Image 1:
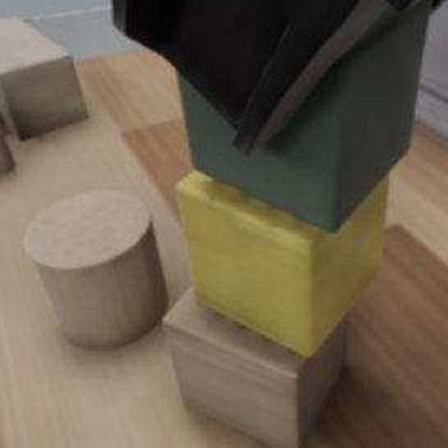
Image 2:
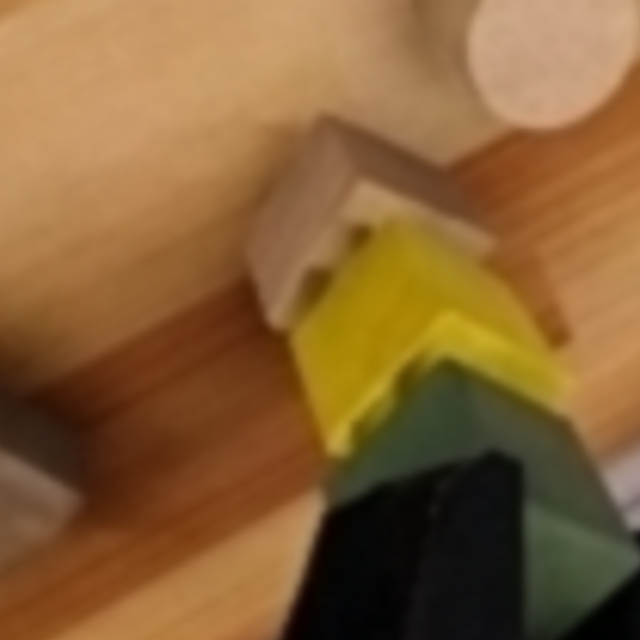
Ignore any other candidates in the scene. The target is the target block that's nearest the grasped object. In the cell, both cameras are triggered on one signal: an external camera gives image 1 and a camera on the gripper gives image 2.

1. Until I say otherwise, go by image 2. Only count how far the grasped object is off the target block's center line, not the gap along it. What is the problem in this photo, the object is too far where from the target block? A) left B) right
A
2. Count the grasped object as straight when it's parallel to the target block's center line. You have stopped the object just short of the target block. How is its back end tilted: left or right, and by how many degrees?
Left, 5°
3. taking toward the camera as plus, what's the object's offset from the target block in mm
-1.9 mm
